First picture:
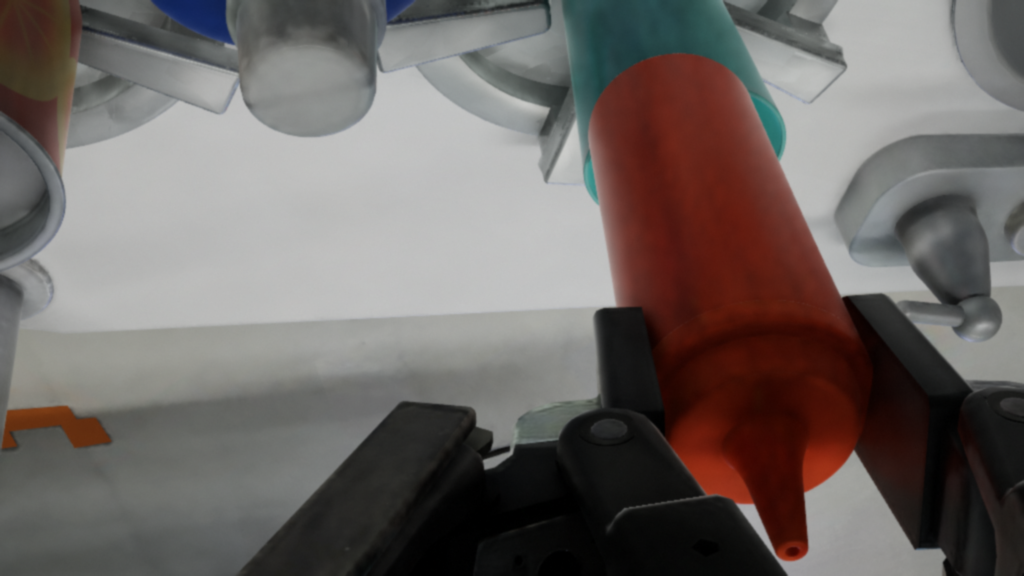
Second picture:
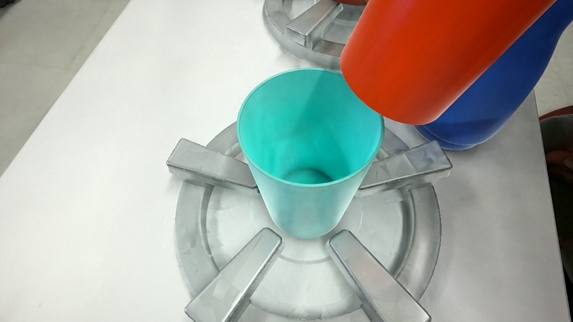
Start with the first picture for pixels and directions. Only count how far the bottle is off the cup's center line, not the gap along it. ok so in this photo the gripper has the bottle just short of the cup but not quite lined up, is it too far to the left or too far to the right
too far to the left
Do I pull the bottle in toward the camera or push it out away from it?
Push it out away from the camera, 25 mm.
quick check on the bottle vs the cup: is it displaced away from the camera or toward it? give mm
toward the camera, 25 mm
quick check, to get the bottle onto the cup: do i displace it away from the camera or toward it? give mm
away from the camera, 25 mm
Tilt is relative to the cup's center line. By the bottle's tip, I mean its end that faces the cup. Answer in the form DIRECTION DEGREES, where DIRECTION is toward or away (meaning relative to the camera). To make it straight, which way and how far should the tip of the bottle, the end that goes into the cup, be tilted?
toward 19
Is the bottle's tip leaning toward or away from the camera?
It's leaning away from the camera.
